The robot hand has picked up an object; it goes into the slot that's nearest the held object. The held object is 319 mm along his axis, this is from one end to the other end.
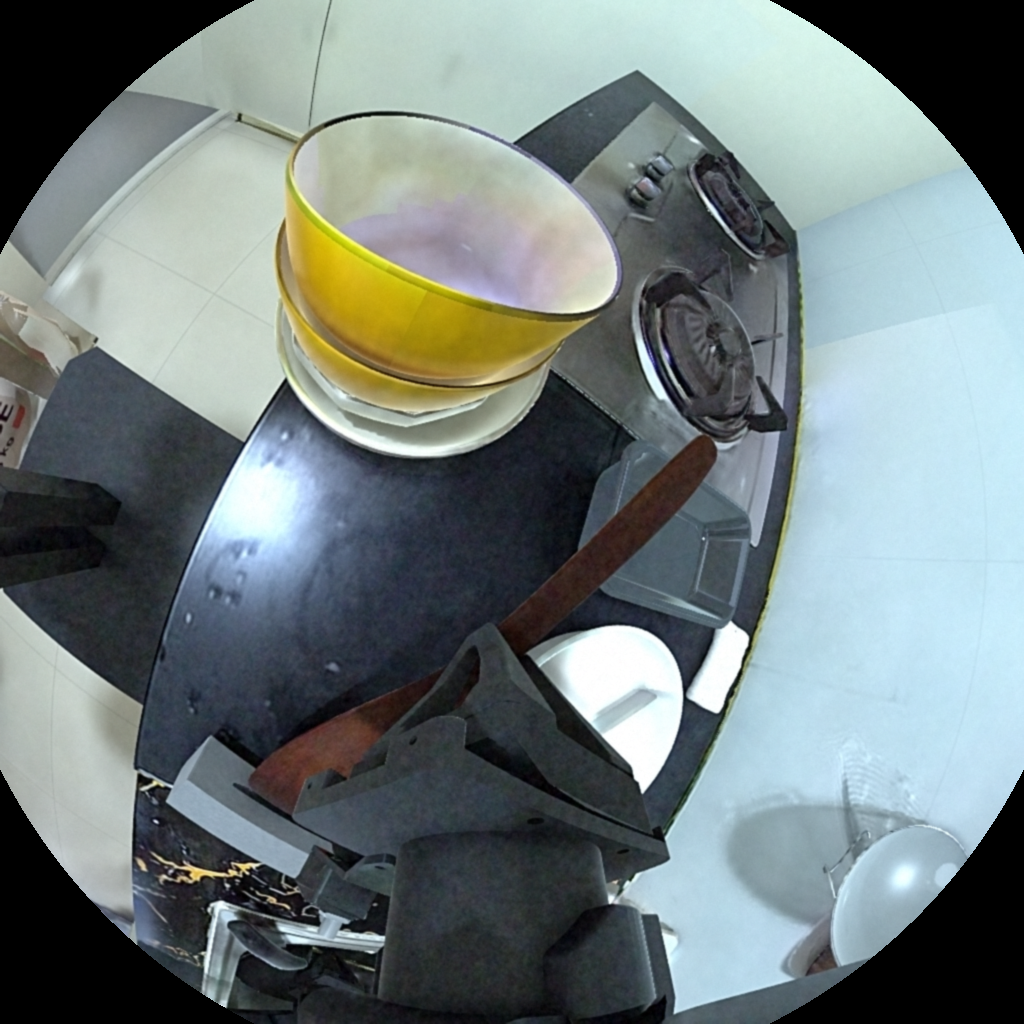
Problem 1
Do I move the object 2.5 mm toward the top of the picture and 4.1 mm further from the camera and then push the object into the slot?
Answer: Yes. It's already straight, so go ahead.
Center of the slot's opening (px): (285, 812)
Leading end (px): (289, 814)
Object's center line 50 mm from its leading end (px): (332, 785)
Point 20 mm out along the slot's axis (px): (300, 803)
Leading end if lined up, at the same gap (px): (291, 808)
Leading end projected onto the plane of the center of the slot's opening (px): (283, 818)
